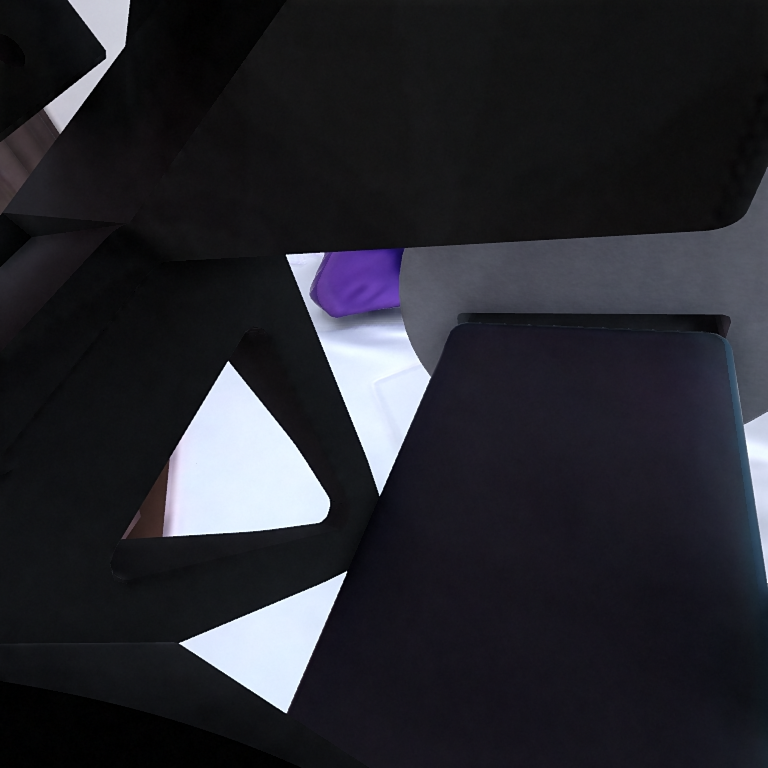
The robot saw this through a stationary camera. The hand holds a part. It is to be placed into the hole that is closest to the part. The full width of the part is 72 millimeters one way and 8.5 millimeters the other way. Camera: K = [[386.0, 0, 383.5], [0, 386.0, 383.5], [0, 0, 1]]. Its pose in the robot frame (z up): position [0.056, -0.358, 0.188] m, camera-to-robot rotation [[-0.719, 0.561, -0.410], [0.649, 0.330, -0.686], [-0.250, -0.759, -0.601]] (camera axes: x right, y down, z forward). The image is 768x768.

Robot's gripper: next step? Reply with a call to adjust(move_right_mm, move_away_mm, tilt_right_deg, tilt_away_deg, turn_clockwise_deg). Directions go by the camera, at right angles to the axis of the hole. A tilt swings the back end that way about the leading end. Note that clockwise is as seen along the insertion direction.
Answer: adjust(0.0, 0.0, -1, -8, -2)

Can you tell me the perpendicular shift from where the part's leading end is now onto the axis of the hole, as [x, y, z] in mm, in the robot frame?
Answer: [0.0, 0.0, 0.0]

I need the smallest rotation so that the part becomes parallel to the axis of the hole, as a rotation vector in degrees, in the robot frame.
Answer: [3, -8, 0]

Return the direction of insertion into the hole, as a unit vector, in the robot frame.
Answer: [-0.93, -0.37, 0.00]

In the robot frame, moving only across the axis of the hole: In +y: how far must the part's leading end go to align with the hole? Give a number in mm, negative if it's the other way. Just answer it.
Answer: 0.0

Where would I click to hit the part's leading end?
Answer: (571, 334)

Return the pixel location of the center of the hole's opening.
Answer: (572, 326)

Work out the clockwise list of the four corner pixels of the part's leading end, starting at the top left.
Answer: (459, 319), (722, 329), (712, 352), (462, 337)

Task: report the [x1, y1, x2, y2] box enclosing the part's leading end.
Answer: [459, 319, 722, 352]

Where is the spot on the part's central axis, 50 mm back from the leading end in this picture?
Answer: (545, 482)

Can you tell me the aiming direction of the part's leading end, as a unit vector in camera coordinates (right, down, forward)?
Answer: [0.38, -0.75, 0.54]

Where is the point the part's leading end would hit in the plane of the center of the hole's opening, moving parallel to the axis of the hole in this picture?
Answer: (572, 326)

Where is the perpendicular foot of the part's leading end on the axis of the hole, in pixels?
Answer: (571, 334)
